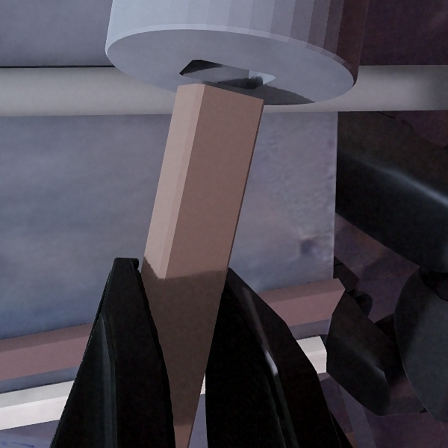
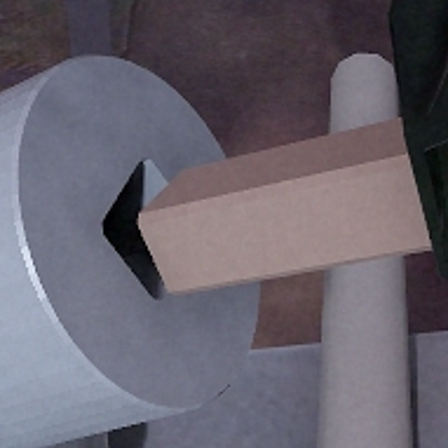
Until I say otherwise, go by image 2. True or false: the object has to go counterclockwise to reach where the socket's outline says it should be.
True.

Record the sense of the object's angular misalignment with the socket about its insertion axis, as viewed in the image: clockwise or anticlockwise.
clockwise

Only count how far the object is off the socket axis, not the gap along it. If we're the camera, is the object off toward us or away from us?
away from us

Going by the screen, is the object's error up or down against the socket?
The error is down on the screen.

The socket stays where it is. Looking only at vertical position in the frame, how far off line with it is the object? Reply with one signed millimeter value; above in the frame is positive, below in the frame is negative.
-1.6 mm

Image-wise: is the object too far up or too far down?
Too far down

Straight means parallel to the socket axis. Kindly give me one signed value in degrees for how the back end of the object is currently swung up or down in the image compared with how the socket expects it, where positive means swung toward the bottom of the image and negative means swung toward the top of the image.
+6.4°

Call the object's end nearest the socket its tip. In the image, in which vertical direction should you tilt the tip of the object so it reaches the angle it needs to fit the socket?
Down

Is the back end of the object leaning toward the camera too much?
No

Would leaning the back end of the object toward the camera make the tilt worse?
No

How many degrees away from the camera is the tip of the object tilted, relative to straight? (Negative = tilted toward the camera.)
-2.1°
